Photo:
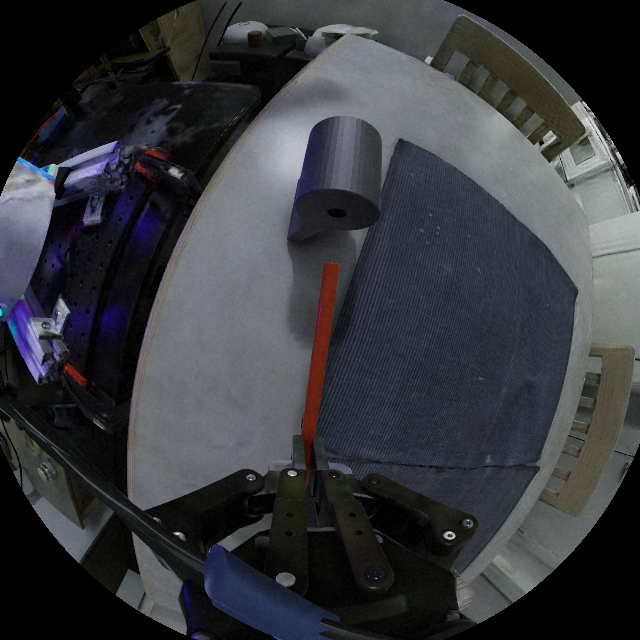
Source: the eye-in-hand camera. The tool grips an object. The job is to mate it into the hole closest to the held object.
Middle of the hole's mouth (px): (337, 213)
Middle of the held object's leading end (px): (331, 263)
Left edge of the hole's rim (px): (327, 212)
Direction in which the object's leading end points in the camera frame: [0.13, -0.98, -0.12]
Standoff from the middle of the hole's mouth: 31.4 mm
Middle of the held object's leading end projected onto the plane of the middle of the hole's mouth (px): (338, 211)
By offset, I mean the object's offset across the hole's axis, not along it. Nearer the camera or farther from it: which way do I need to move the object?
Farther from it.
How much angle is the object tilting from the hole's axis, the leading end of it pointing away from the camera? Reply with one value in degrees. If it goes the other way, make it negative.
-9
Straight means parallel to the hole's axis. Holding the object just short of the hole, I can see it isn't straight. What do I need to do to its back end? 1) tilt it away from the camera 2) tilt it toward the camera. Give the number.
2
